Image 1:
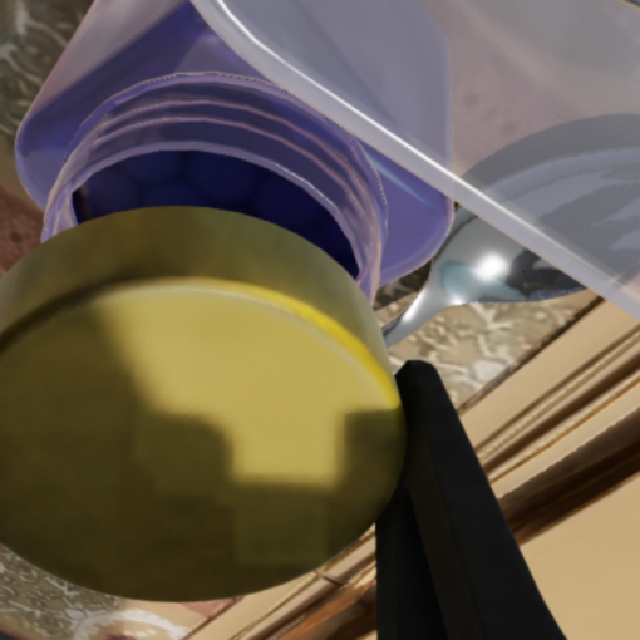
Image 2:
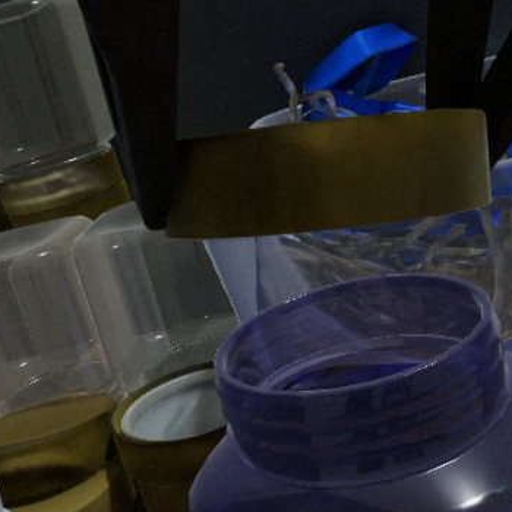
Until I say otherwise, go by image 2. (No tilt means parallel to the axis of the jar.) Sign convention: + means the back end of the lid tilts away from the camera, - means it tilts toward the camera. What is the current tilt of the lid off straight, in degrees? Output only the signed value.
+10.9
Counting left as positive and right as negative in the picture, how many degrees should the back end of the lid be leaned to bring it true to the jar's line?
7.7°
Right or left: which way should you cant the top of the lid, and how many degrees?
Left, 7.7 degrees
